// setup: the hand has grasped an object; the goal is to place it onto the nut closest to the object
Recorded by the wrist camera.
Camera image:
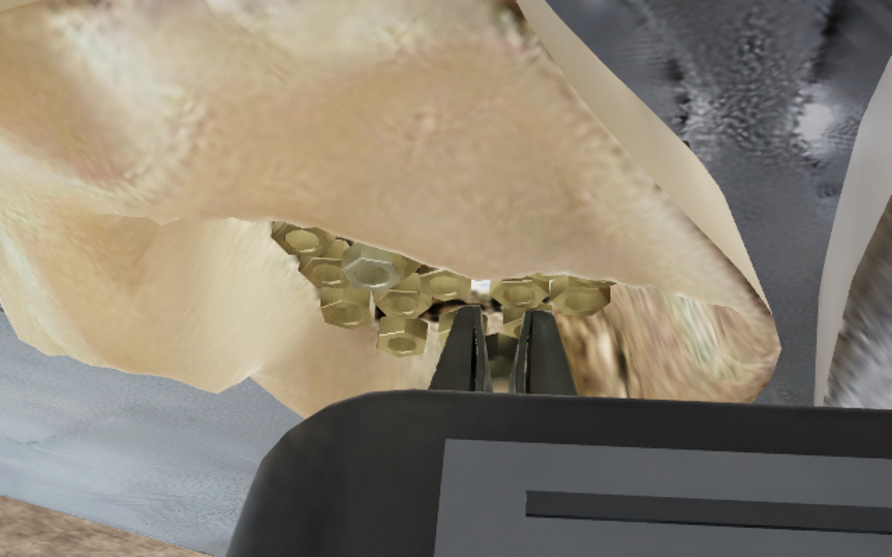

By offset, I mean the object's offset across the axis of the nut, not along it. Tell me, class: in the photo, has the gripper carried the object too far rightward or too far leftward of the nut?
It has carried it too far rightward.
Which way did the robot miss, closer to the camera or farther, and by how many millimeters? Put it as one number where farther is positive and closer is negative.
+2.6 mm
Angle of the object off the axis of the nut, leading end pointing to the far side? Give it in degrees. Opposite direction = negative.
-0.3
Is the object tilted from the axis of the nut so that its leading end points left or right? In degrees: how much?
right, 0.1 degrees
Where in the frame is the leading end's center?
[498, 347]
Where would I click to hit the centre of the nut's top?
[444, 286]
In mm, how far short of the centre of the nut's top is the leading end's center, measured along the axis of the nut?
8.6 mm
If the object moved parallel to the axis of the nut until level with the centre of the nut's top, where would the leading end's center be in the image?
[499, 298]
